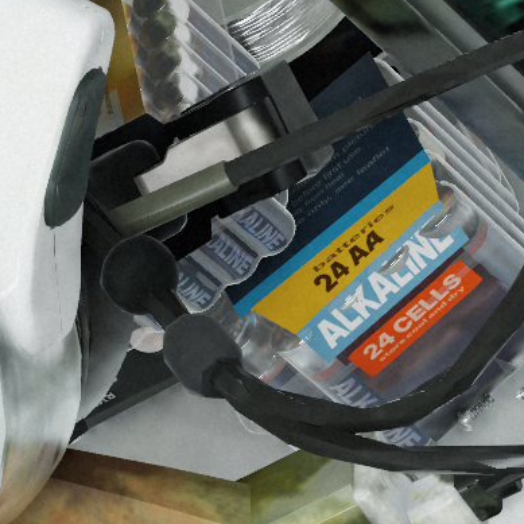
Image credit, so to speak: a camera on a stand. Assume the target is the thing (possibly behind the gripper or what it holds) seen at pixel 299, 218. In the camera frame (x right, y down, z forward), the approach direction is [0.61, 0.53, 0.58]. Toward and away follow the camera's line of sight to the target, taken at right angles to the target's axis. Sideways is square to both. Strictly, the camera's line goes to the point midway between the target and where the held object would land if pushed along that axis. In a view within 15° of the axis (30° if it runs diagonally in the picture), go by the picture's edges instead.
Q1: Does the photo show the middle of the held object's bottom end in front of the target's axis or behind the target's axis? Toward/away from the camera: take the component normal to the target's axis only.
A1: behind
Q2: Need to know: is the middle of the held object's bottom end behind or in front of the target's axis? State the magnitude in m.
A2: behind, 0.0049 m
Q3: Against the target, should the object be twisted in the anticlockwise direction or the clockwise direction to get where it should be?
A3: anticlockwise
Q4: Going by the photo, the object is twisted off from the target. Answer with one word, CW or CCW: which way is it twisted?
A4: CW
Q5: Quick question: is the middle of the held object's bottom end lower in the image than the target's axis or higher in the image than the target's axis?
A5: lower
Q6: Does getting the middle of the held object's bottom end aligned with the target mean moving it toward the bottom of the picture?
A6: no
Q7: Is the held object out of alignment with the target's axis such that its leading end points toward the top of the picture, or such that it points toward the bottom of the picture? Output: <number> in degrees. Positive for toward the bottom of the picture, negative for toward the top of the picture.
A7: 0
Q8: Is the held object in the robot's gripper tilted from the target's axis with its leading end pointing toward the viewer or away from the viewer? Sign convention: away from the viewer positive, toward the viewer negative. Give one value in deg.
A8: 11
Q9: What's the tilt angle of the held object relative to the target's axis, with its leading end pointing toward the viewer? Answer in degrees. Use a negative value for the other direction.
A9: -11
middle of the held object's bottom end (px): (186, 205)
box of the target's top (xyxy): [151, 45, 456, 398]
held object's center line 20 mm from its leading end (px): (140, 166)
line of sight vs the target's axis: 55 degrees
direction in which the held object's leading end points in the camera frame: [0.52, 0.45, 0.73]
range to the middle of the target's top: 124.0 cm
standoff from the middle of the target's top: 0.0239 m
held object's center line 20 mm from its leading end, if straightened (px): (133, 159)
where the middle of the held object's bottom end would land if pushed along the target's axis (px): (248, 260)
